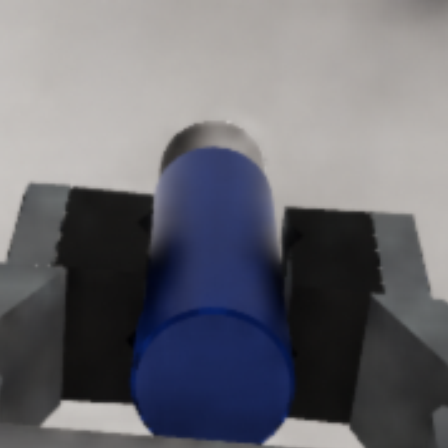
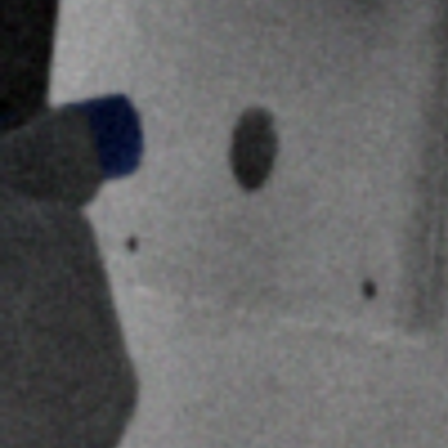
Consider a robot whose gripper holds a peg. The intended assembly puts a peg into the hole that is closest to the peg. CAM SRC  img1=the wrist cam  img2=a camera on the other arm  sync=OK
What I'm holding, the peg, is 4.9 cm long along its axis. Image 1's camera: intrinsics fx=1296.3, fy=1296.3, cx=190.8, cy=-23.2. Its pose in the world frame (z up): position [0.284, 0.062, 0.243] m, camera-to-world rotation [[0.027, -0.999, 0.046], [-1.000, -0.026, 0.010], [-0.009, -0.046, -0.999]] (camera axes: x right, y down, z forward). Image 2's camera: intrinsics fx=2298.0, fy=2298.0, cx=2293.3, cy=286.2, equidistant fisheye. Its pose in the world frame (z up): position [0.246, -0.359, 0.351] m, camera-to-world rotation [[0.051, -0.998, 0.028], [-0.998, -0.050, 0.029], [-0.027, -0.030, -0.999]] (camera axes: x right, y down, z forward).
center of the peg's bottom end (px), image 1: (213, 202)
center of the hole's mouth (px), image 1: (213, 173)
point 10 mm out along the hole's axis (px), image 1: (213, 180)
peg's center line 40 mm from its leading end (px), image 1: (213, 342)
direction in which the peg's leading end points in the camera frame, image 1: [0.02, -0.19, 0.98]
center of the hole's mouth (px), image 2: (252, 147)
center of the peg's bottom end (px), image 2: (123, 134)
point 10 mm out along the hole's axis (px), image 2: (217, 143)
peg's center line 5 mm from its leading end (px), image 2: (104, 138)
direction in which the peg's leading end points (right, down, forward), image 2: [0.04, -0.21, 0.98]
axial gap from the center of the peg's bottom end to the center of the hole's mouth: 36 mm
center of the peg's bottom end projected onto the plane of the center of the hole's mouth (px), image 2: (252, 148)
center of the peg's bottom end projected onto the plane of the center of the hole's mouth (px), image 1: (211, 174)

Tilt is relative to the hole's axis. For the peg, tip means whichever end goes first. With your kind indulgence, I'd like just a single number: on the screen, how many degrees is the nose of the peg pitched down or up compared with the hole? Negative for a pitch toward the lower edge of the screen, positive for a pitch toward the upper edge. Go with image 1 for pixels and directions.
+14°

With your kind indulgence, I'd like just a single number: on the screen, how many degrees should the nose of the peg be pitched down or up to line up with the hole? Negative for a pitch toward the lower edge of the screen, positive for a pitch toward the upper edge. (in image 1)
-14°

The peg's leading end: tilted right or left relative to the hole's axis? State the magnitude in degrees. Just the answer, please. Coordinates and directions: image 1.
0°
